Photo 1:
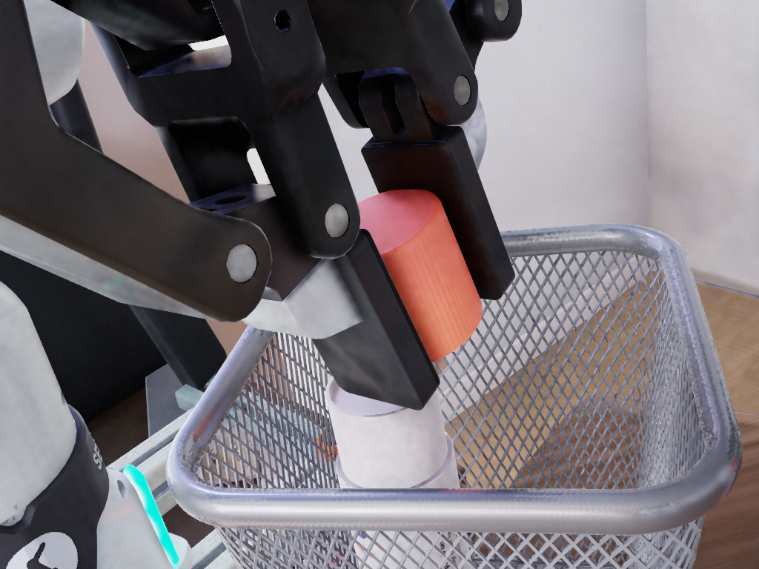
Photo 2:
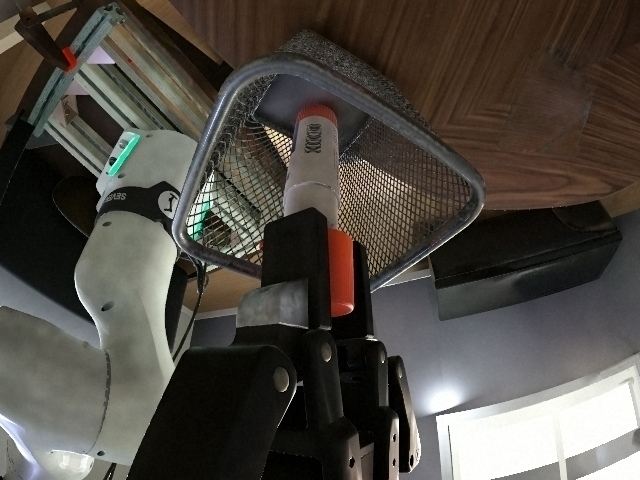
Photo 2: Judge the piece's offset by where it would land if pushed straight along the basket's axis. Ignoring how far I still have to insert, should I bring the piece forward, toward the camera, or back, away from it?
I should bring it forward.
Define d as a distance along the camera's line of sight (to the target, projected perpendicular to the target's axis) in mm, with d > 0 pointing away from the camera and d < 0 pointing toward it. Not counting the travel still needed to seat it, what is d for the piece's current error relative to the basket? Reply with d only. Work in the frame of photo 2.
6.3
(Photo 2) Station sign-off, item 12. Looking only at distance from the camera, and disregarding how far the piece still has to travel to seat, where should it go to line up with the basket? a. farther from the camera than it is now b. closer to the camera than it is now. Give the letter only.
b
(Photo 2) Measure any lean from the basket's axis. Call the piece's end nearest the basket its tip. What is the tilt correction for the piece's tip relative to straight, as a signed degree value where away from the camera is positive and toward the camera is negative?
+12°
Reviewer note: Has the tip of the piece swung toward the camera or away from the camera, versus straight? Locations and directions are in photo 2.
The tip has swung 12° toward the camera.
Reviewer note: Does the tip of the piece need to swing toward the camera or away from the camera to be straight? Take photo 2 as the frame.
The tip needs to swing 12° away from the camera.
